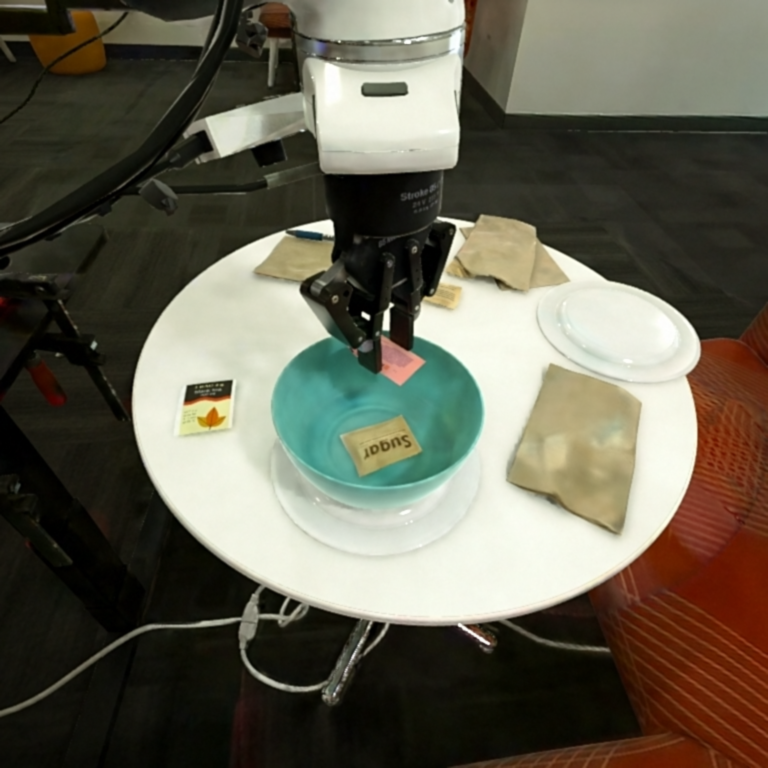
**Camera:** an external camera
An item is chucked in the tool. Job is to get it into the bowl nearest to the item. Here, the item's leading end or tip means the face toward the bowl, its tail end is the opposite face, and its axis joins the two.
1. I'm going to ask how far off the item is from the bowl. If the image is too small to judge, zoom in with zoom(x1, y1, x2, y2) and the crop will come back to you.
zoom(150, 180, 560, 590)
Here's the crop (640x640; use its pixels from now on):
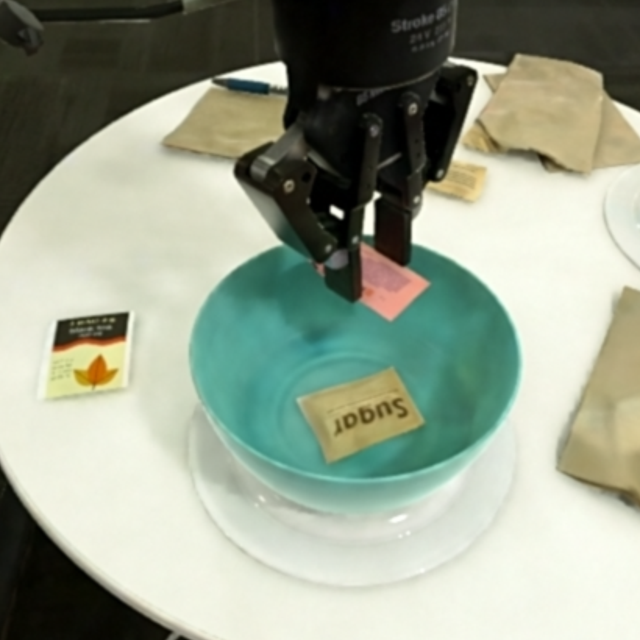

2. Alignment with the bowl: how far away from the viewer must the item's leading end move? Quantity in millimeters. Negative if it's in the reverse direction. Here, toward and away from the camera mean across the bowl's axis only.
-33.4

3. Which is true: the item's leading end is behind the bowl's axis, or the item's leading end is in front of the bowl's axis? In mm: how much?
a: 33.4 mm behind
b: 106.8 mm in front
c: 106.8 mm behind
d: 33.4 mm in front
a

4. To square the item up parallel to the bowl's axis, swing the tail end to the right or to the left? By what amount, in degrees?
0.5 degrees right
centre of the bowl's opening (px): (356,339)
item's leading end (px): (369,281)
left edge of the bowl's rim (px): (194,331)
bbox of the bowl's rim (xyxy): [193, 235, 518, 478]
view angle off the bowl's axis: 42.0 degrees
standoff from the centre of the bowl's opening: 9.9 mm
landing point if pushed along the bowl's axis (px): (368,294)
